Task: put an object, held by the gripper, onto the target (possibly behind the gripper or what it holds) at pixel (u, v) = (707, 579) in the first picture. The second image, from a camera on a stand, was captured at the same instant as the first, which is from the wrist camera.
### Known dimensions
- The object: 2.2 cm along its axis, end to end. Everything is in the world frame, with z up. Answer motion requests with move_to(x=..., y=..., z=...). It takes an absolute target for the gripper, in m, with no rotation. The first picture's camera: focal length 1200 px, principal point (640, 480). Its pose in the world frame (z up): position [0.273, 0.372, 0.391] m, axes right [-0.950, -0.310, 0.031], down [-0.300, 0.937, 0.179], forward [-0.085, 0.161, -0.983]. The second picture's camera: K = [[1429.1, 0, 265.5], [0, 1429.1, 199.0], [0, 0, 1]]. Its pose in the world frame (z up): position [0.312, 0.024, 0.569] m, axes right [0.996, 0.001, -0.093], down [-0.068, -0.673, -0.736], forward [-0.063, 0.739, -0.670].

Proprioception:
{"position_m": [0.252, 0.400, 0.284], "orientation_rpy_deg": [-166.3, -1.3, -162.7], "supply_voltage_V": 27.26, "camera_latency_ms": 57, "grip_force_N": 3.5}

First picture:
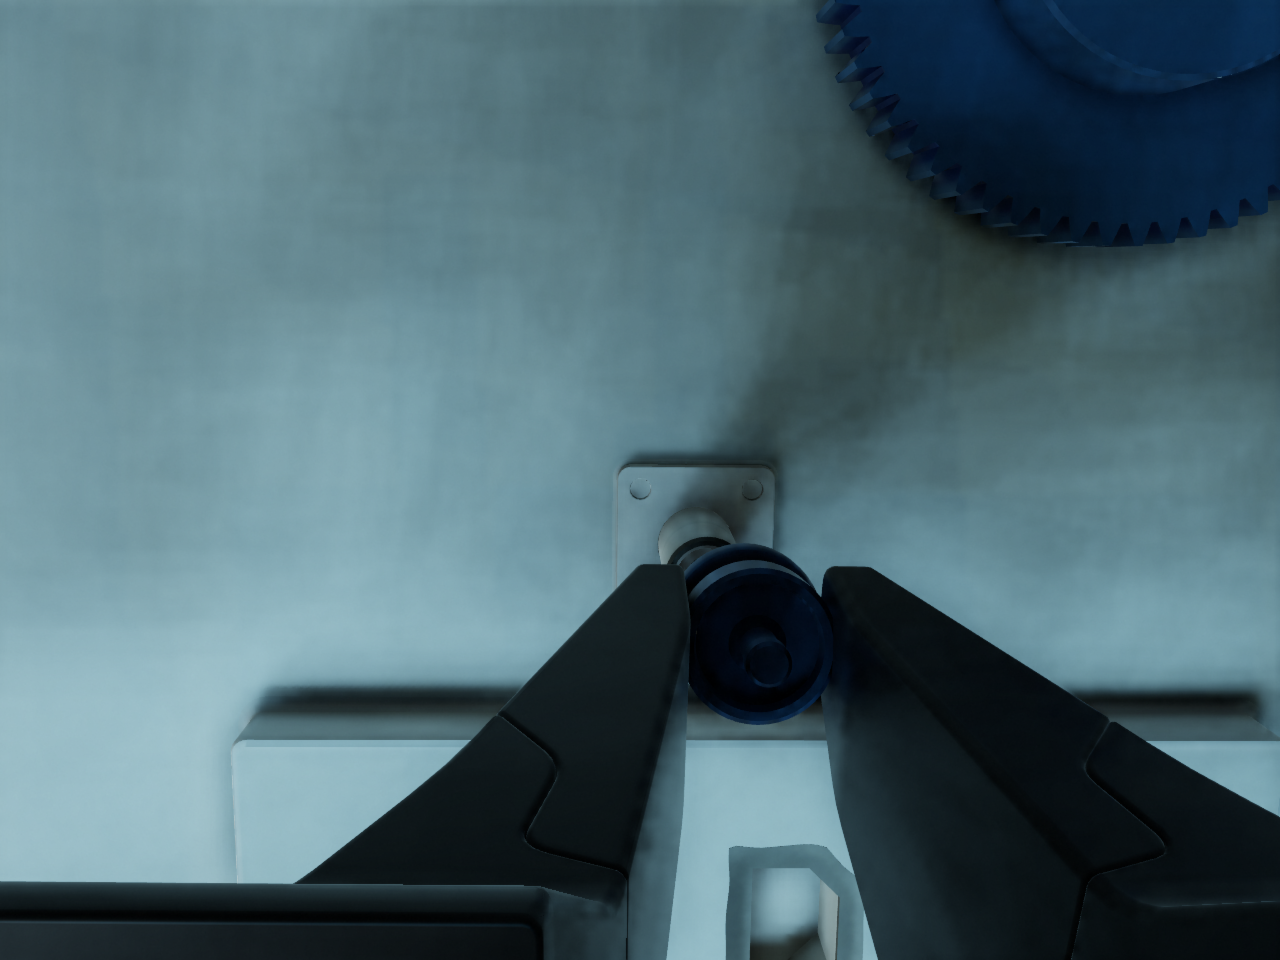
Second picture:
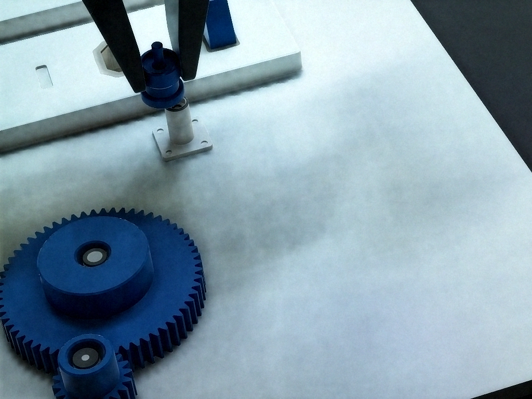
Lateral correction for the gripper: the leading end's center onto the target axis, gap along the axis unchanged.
move_to(x=0.256, y=0.398, z=0.284)
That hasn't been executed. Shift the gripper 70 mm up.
move_to(x=0.252, y=0.400, z=0.354)
